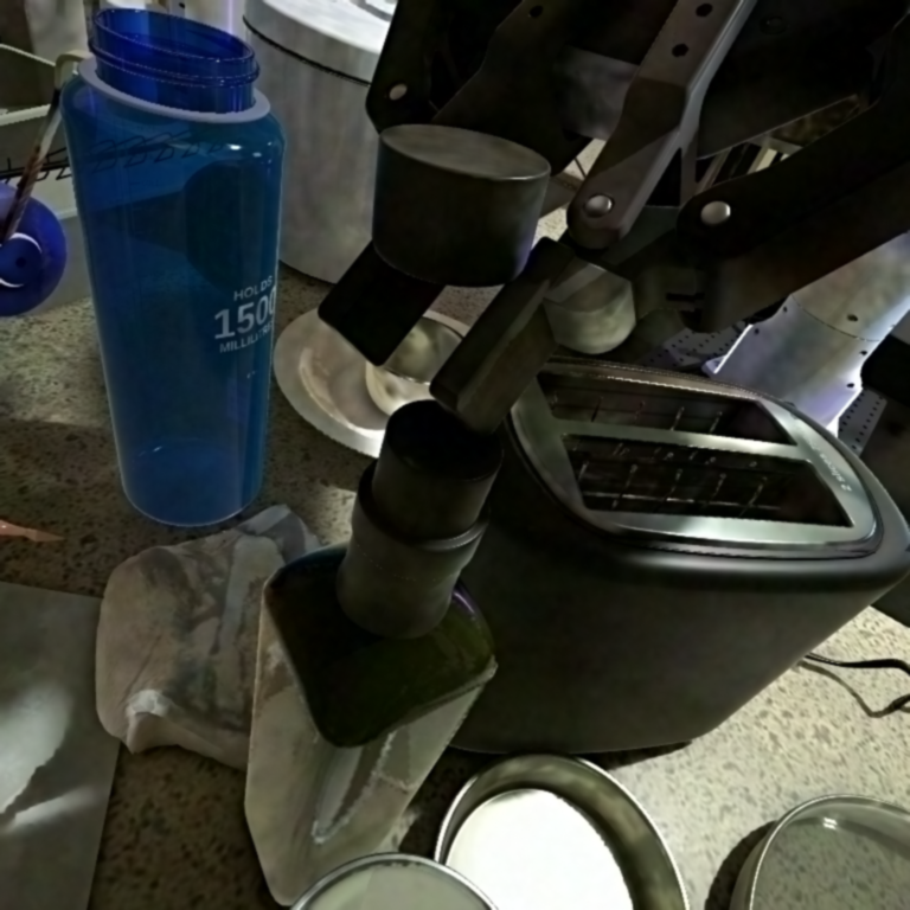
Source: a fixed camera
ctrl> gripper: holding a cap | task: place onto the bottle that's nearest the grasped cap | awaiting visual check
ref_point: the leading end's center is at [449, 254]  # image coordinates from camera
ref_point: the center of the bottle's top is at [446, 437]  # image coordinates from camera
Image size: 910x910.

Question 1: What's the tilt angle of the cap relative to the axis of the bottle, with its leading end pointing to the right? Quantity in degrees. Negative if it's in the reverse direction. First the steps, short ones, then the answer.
Leading end at [449, 254]
10 mm back along its center line: [457, 201]
If it were straight, that would be at [463, 203]
The difference has a component of 6.1 px to the left
At about 5.51 px/mm, that's 6.1 / 5.51 = 1.1 mm
Its rear end leans asin(1.1 / 10) = 6° that way, so its leading end points to the right
So: 6

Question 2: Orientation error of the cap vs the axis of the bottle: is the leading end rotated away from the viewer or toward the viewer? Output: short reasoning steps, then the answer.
If it were straight, the cap would be seen about 66° from end-on
It's seen about 69° from end-on
Its rear end leans 69 - 66 = 3° away from the viewer, so its leading end points toward the viewer
So: Toward

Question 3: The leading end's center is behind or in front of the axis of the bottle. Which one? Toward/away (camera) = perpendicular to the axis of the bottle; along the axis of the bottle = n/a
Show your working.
Leading end at [449, 254], bottle at [446, 437]
Gap along the axis ≈ 28.6 mm
Pushed straight on, it lands at [416, 372]
Its miss has a component of 53.2 px away from the viewer
Scale that way ≈ 2.85 px/mm
Offset = 53.2 / 2.85 = 18.7 mm
So: Behind
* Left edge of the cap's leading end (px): [374, 238]
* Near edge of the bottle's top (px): [435, 479]
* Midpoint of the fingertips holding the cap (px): [400, 379]
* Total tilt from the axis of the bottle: 7°
